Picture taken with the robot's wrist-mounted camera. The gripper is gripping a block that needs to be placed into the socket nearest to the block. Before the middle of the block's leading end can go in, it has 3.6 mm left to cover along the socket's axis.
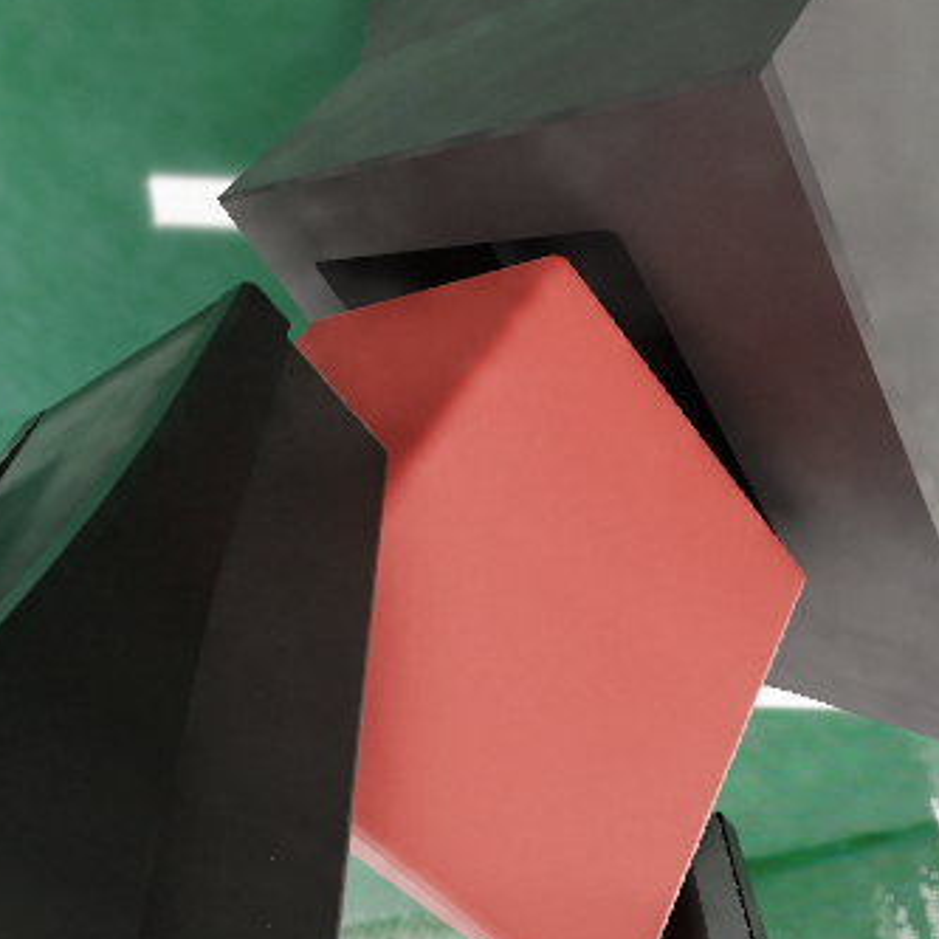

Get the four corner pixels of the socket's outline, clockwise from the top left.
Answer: [311, 262], [615, 228], [789, 559], [486, 498]

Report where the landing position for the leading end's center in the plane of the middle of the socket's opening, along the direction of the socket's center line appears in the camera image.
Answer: [554, 403]

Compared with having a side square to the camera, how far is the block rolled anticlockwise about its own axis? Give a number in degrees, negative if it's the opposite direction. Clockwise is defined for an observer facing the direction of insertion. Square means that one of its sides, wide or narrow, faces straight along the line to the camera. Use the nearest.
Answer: -33

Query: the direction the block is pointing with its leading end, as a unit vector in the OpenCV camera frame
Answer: [0.55, -0.69, 0.47]

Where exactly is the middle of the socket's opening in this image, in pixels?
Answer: [533, 400]

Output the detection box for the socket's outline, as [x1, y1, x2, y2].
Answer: [311, 228, 789, 559]

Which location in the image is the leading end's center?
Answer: [535, 432]

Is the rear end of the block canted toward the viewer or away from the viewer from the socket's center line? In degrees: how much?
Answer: 0 deg

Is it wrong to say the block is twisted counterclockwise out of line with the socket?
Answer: No

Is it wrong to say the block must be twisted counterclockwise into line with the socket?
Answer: Yes

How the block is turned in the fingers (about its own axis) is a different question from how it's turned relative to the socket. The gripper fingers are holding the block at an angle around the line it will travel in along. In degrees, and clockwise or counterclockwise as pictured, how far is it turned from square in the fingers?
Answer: 5 degrees, counterclockwise

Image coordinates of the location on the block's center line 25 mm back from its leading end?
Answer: [378, 675]
